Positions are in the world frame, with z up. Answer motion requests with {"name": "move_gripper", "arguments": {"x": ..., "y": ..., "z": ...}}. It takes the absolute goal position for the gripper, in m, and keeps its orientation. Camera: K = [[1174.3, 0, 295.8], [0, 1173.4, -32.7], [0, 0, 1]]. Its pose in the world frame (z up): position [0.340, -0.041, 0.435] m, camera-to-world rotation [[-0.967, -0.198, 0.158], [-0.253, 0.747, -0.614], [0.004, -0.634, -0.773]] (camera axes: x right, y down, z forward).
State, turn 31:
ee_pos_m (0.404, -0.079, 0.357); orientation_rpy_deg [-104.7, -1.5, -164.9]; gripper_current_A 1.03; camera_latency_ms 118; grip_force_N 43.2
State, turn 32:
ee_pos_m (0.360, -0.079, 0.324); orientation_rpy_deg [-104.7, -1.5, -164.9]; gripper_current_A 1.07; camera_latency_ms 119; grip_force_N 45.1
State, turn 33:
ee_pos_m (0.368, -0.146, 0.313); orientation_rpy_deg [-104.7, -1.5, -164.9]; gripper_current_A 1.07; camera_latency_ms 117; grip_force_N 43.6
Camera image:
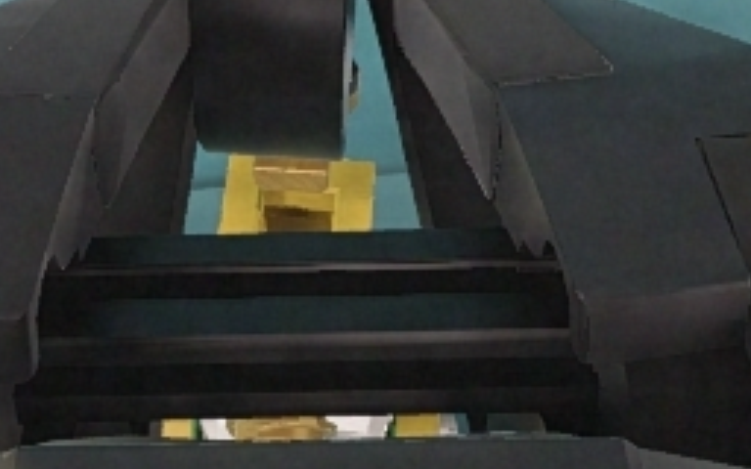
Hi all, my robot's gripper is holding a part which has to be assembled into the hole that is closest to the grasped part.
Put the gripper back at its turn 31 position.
{"name": "move_gripper", "arguments": {"x": 0.404, "y": -0.079, "z": 0.357}}
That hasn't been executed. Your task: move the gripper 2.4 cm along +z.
{"name": "move_gripper", "arguments": {"x": 0.368, "y": -0.146, "z": 0.337}}
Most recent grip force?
43.6 N
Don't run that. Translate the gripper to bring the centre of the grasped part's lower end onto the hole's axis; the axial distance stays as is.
{"name": "move_gripper", "arguments": {"x": 0.367, "y": -0.142, "z": 0.313}}
